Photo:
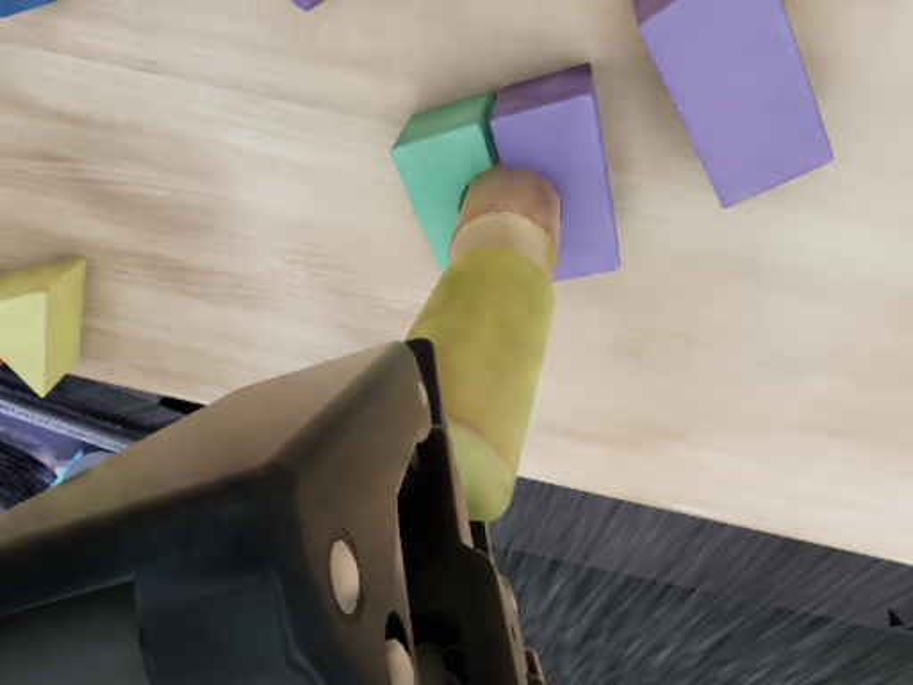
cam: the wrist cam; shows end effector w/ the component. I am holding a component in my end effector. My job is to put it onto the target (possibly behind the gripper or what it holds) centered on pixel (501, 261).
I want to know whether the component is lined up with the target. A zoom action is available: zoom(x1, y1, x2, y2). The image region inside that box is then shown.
zoom(230, 90, 650, 510)
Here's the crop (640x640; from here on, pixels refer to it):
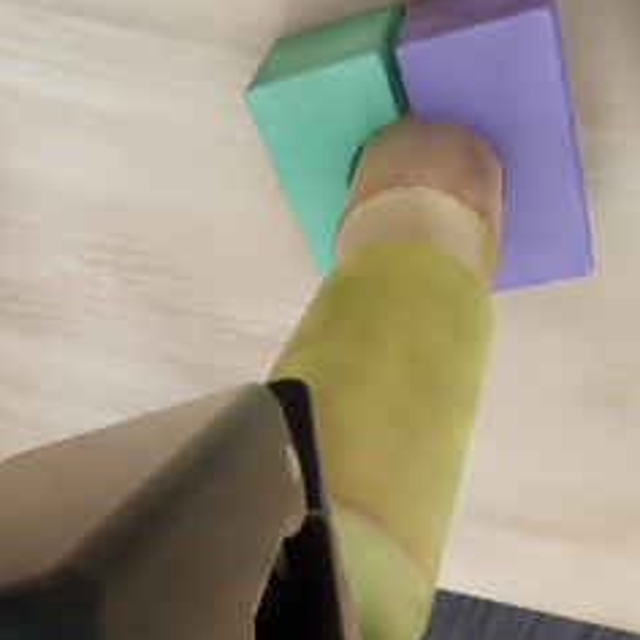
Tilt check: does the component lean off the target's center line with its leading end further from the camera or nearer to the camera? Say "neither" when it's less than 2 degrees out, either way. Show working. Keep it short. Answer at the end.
If it were straight, the component would be seen about 37° from end-on
It's seen about 34° from end-on
Its tail end leans 37 - 34 = 3° nearer to the camera, so its leading end points further from the camera
Final answer: Further
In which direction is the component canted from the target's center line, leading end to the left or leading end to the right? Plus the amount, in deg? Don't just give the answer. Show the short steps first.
Leading end at (405, 317)
50 mm back along its center line: (342, 473)
If it were straight, that would be at (373, 493)
The difference has a component of 33.9 px to the left
At about 5.92 px/mm, that's 33.9 / 5.92 = 5.7 mm
Its tail end leans asin(5.7 / 50) = 7° that way, so its leading end points to the right
Final answer: Right, 7 degrees
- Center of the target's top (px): (412, 261)
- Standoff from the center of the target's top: 24.7 mm
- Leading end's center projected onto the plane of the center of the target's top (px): (417, 255)
